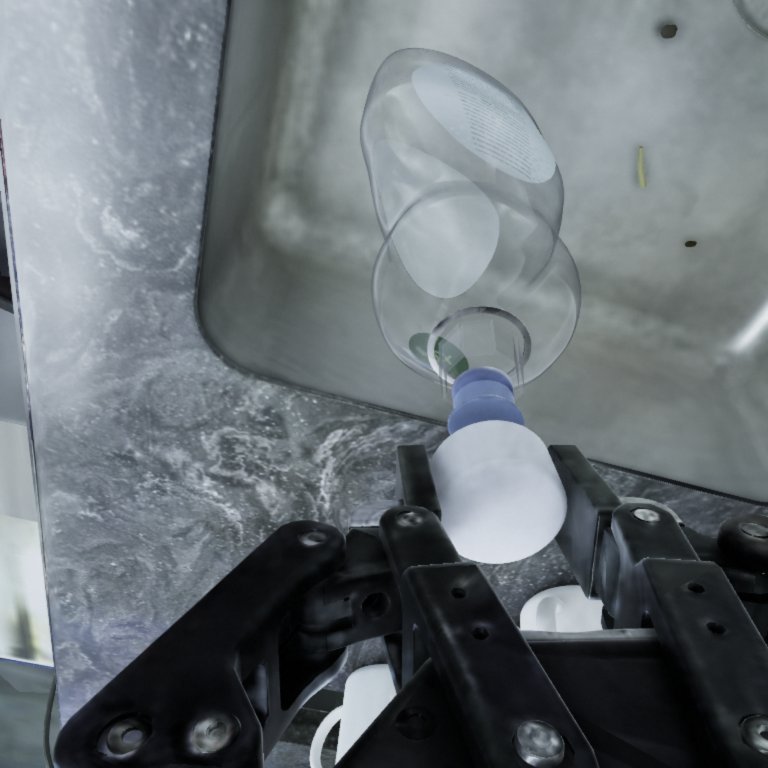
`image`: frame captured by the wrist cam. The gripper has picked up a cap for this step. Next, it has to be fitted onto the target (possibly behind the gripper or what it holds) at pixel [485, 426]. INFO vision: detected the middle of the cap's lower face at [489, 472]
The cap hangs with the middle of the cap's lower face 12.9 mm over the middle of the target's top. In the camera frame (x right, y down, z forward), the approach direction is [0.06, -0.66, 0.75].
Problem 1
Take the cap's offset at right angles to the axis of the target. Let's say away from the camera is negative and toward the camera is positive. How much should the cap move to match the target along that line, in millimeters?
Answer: +4 mm
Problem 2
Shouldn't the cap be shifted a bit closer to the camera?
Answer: Yes
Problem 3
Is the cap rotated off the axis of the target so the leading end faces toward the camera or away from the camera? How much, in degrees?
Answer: away, 13°
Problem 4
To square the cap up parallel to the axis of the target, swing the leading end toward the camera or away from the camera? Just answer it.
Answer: toward
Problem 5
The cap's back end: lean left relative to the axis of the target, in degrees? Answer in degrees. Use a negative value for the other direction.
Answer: -7
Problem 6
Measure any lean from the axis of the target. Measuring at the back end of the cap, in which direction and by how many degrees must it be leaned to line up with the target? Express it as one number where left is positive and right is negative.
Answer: +7°
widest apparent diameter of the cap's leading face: 124 px
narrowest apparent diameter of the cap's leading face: 99 px
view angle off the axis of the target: 45°
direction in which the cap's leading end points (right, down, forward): [-0.03, -0.46, 0.89]
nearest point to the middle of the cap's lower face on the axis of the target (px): [489, 462]
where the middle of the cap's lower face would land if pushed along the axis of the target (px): [486, 436]
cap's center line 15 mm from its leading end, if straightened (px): [493, 519]
